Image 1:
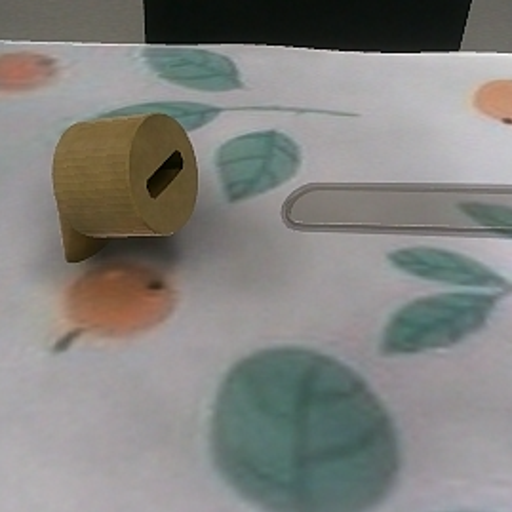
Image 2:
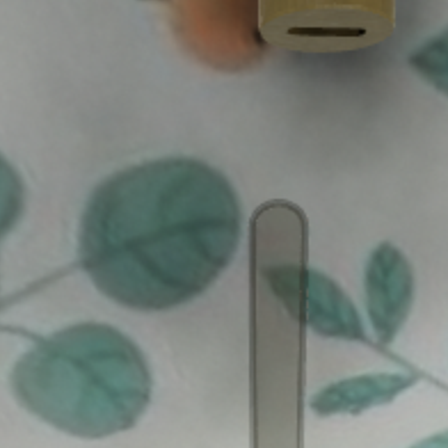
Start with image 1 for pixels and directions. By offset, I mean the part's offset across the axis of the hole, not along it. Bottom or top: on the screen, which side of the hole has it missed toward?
bottom
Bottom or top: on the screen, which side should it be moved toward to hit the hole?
top
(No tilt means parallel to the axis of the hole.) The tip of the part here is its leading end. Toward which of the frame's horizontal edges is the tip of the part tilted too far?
Toward the top edge
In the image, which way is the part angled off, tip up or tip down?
Tip up
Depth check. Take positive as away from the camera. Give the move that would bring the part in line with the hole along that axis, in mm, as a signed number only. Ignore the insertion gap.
+5.3
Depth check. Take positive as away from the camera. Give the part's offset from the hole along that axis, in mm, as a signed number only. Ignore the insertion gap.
-5.3
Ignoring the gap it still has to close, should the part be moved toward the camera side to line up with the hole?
No
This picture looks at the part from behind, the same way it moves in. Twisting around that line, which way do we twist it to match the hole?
Clockwise.
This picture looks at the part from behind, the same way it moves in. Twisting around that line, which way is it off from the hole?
Counterclockwise.
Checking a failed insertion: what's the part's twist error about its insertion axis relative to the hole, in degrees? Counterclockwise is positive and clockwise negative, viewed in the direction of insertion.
12°
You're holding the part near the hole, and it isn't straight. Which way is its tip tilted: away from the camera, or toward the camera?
toward
